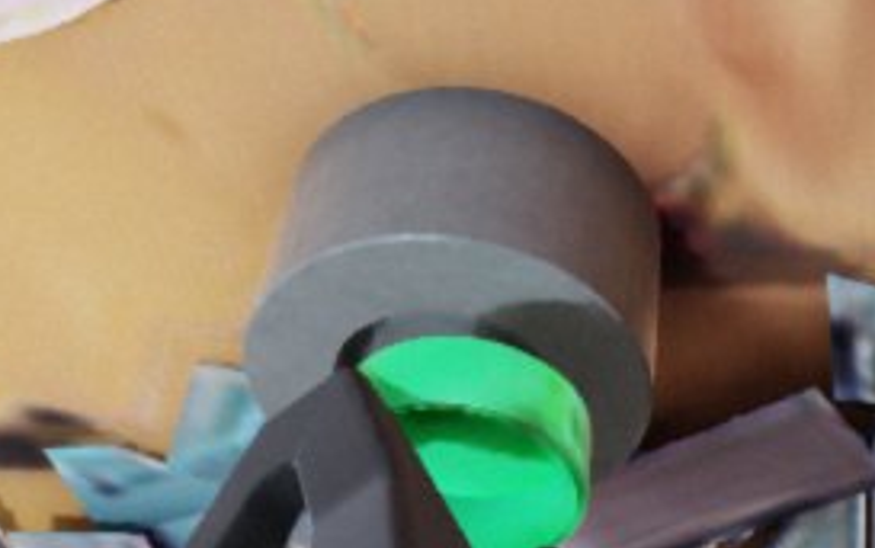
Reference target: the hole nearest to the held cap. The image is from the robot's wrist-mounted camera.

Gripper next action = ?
Shift the held cap 3.0 mm left and 19.4 mm to the far side. Then guide it straight in.
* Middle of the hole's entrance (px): (445, 392)
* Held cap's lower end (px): (465, 417)
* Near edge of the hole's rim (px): (458, 313)
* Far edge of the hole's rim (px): (434, 462)
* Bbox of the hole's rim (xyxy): [333, 311, 559, 464]
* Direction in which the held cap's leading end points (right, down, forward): [0.12, -0.78, 0.61]
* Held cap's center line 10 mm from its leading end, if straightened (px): (454, 485)
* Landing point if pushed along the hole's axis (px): (485, 297)
